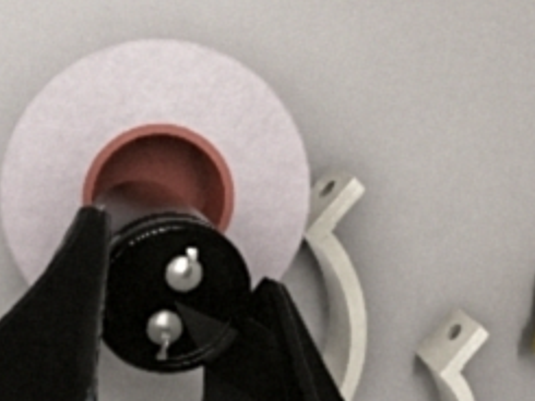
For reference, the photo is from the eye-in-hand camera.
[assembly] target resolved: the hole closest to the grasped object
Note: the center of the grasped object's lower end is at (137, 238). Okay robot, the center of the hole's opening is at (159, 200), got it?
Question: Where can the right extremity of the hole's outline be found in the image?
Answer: (225, 199)
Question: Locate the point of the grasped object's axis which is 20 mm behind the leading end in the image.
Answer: (151, 262)
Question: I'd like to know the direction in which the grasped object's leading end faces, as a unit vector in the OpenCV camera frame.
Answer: [-0.12, -0.17, 0.98]
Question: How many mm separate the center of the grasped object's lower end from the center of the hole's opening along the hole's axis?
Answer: Hard to tell when looking along the axis: probably 0 to 9 mm. A look from the side would help.
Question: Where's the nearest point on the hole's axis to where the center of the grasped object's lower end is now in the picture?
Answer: (162, 205)
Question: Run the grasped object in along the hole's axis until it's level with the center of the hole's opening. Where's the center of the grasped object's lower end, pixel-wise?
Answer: (135, 232)
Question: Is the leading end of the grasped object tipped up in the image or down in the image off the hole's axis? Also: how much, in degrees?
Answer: 1.1 degrees down
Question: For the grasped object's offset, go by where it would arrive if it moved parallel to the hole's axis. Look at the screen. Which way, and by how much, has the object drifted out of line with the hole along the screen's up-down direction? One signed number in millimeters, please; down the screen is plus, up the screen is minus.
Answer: +8 mm
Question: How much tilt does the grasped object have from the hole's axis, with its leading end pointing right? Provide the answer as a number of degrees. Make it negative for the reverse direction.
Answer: -3.6
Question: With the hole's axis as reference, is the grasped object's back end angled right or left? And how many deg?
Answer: 3.6 degrees right
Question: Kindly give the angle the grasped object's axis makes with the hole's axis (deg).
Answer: 3.8
